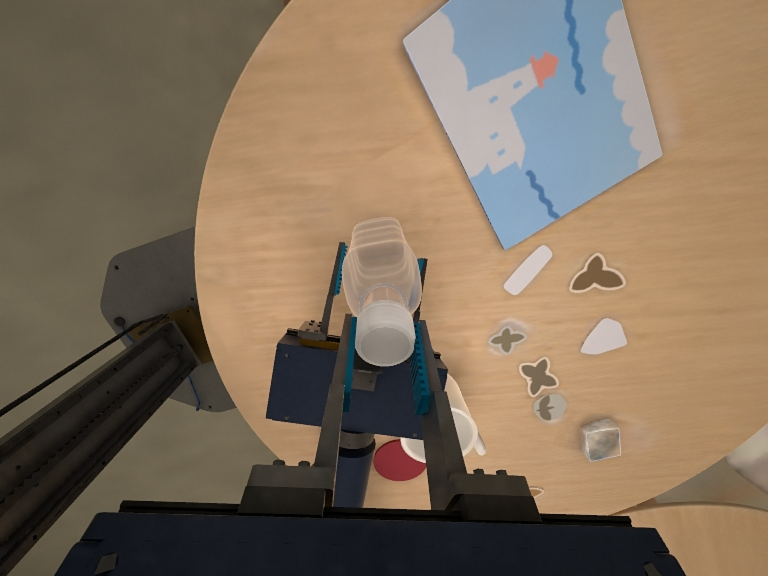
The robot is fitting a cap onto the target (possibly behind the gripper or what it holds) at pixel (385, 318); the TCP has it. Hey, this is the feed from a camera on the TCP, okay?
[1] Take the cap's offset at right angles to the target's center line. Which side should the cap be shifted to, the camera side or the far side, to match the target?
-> The far side, 3.4 mm.
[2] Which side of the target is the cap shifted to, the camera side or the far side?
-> The camera side, 3.4 mm.
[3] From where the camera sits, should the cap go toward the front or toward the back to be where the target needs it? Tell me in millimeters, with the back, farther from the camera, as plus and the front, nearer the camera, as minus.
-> +3.4 mm
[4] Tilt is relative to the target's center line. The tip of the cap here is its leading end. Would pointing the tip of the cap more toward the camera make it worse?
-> Yes
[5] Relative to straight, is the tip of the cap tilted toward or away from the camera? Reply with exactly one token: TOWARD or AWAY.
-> TOWARD
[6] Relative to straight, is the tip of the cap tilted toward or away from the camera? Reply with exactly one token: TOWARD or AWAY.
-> TOWARD
